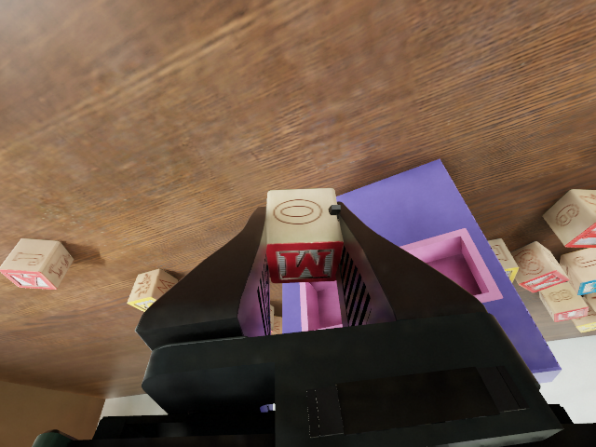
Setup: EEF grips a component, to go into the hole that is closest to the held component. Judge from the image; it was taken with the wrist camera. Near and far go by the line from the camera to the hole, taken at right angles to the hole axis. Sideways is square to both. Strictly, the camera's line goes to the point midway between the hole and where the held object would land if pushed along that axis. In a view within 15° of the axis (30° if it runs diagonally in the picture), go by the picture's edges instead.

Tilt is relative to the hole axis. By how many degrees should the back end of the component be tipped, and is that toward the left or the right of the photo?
21°, toward the left.
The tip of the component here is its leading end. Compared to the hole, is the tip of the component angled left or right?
Left.
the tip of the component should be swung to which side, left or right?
right
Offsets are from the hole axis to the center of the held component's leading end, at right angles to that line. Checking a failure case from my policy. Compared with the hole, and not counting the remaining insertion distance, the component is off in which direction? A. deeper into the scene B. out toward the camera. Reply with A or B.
A
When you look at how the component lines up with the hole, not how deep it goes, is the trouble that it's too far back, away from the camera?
Yes
